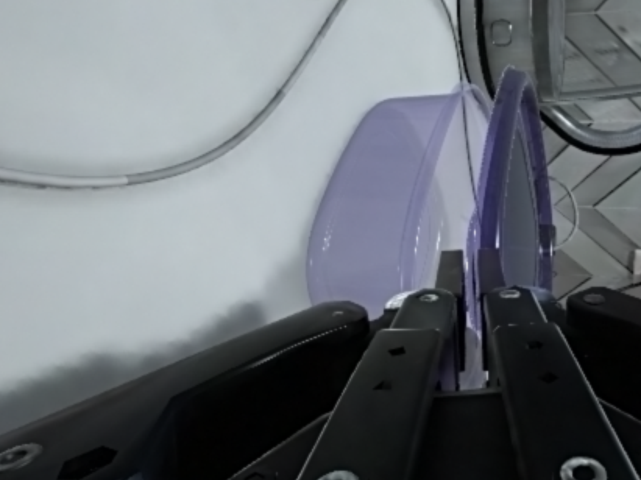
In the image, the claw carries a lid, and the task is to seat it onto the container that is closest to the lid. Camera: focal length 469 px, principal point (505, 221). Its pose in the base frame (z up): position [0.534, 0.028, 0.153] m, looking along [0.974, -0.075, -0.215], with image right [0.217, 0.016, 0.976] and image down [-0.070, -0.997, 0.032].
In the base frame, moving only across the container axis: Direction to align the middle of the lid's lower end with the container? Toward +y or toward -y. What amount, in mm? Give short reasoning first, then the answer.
Move toward the bottom of the picture ≈ 0.0 mm, along [-0.13, -0.99, 0.00]
Move away from the viewer ≈ 15.7 mm, along [0.99, -0.13, 0.00]
y: 0.0 × -0.99 + 15.7 × -0.13 = -2.0 mm
=> -y, 2.0 mm
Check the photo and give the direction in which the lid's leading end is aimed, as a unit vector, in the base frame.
[-0.02, -0.06, -1.00]
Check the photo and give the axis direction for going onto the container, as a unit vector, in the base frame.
[0.00, 0.00, -1.00]
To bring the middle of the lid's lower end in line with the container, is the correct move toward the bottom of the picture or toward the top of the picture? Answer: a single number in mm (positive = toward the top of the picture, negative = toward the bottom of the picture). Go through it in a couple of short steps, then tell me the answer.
Leading end at (518, 248), container at (477, 246)
Gap along the axis ≈ 27.7 mm
Pushed straight on, it lands at (469, 246)
Its miss has a component of 0.0 px toward the top of the picture
Scale that way ≈ 1.73 px/mm
Offset = 0.0 / 1.73 = 0.0 mm
=> 0.0
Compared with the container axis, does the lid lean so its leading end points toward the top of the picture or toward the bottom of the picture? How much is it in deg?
Down, 3°
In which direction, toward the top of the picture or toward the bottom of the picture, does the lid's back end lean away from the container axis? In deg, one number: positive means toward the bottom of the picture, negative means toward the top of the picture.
-3
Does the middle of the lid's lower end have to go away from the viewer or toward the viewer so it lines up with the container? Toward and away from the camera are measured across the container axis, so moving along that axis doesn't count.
Away
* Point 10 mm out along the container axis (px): (493, 247)
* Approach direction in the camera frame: [-0.98, -0.03, 0.22]
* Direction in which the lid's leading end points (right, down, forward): [-0.98, 0.03, 0.20]
